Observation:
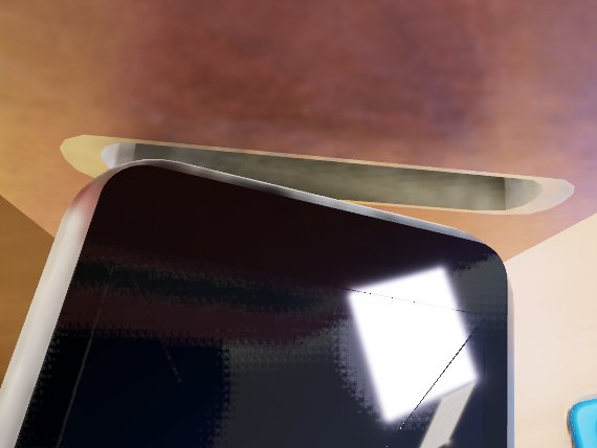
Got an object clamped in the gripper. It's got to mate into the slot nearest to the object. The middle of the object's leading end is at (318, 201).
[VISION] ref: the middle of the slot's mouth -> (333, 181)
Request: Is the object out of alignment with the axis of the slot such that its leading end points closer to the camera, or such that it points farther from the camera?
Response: farther
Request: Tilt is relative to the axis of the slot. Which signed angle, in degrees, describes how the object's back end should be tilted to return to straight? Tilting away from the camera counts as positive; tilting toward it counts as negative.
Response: +5°
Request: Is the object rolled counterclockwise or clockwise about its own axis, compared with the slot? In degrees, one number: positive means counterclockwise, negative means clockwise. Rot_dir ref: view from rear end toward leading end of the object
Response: -11
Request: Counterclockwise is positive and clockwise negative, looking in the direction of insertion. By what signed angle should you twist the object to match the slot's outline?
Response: +11°
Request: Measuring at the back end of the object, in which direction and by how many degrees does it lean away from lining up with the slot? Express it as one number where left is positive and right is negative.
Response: +4°
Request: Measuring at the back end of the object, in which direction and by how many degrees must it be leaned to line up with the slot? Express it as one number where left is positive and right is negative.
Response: -4°
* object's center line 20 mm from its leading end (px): (286, 405)
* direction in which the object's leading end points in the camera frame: [0.08, -0.88, 0.47]
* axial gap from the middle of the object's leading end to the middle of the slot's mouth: 2.5 mm
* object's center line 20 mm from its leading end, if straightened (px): (303, 406)
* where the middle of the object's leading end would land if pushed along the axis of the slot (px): (319, 179)
